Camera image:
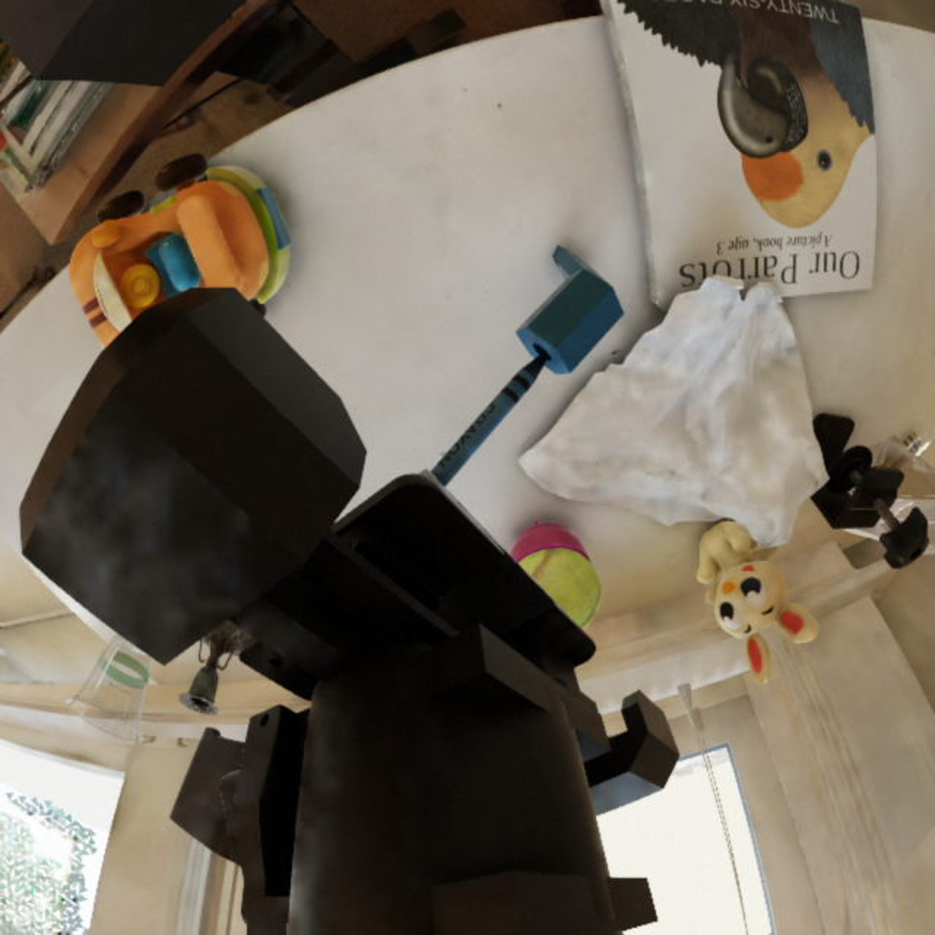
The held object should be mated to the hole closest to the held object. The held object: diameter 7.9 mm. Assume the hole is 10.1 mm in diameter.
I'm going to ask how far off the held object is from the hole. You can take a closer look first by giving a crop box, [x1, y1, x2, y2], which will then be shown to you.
[480, 290, 630, 440]
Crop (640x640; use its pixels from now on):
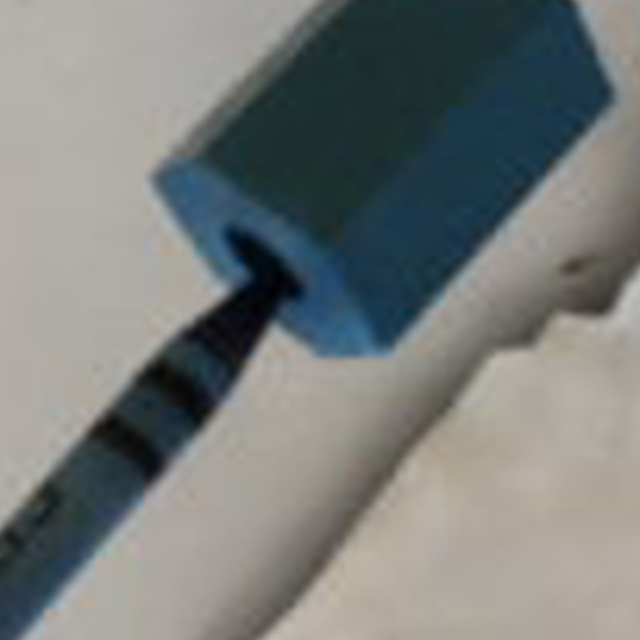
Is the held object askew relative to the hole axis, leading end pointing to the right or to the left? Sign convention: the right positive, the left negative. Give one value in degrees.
-1
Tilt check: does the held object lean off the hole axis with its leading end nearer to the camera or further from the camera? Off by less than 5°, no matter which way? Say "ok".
Further
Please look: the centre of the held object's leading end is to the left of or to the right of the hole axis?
Right
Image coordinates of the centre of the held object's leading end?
(274, 281)
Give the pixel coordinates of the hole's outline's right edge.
(302, 300)
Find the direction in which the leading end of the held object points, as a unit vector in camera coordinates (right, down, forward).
[0.63, -0.74, 0.23]
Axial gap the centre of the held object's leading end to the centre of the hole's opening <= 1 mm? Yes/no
Yes
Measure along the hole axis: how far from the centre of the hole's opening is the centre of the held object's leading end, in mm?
0.4 mm
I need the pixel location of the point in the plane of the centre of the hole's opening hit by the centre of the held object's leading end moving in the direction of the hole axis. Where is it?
(277, 278)
